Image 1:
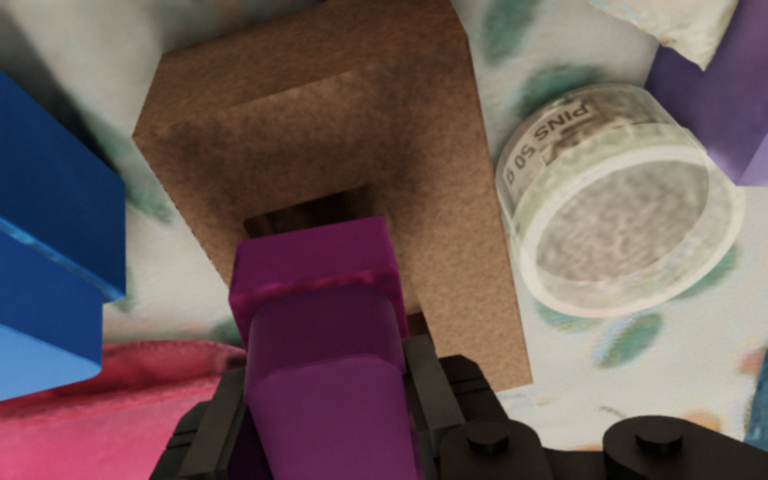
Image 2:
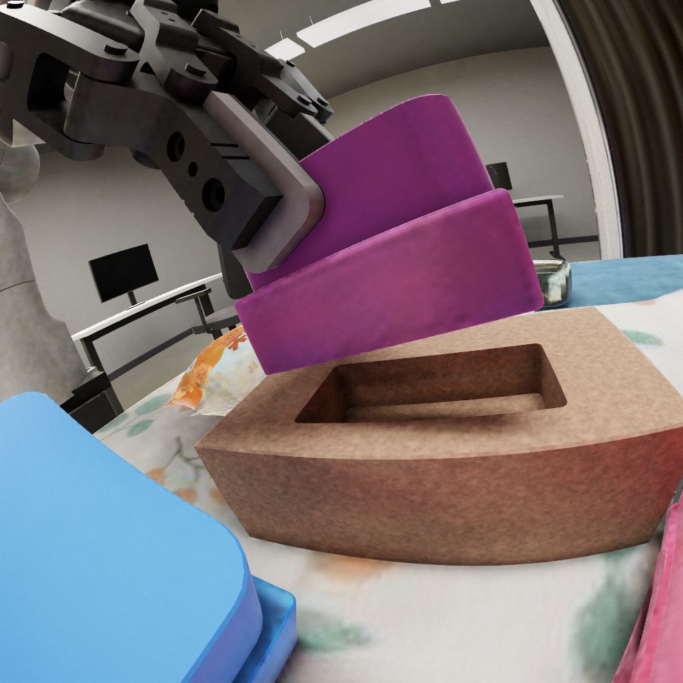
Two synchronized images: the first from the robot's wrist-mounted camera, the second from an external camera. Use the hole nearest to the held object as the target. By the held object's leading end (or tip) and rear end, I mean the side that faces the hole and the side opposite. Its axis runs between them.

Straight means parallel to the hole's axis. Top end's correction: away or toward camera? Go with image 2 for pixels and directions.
toward

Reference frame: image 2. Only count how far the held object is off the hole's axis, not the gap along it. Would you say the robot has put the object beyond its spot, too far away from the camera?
No

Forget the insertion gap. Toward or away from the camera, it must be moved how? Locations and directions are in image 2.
Away from the camera

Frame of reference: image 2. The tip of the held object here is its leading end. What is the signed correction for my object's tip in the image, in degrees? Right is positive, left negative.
-9°

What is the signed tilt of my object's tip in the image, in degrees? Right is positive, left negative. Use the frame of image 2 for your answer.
9°

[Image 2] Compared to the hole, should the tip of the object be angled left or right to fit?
Left.

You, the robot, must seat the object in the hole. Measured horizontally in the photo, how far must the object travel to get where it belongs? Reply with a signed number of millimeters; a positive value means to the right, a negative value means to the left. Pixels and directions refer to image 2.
+3.9 mm
